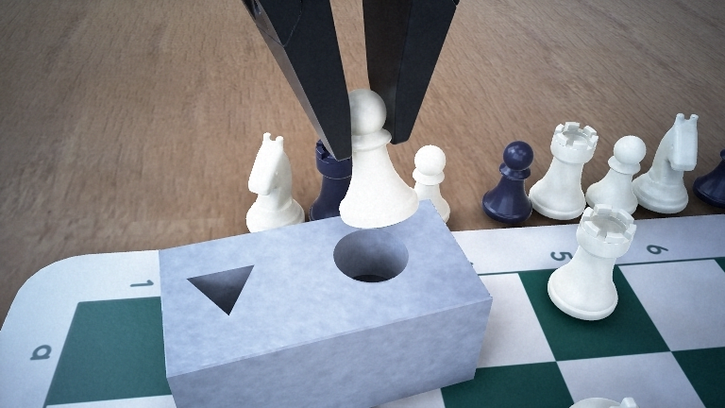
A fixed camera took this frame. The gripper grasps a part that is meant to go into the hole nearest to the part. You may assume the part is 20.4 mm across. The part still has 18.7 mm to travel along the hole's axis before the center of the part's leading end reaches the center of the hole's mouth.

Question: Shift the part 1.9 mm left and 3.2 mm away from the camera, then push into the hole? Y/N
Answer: No. Swing the part's upper end 12 degrees right and 15 degrees towards the camera, pivoting on its bottom. Then make that move, and slide it straight in.
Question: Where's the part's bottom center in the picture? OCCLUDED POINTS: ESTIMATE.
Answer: (380, 212)
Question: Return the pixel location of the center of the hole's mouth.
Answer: (371, 254)
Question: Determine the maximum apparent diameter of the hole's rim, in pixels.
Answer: 75
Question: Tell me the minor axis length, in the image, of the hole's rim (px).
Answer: 53
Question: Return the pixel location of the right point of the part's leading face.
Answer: (419, 206)
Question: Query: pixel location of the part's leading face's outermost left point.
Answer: (341, 217)
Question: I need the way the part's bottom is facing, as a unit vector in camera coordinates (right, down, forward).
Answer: [0.17, 0.90, 0.40]
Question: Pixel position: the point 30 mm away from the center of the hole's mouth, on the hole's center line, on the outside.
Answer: (374, 169)
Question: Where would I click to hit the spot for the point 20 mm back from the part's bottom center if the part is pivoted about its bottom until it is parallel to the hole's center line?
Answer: (383, 148)
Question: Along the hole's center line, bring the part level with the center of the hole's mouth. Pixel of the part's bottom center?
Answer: (377, 262)
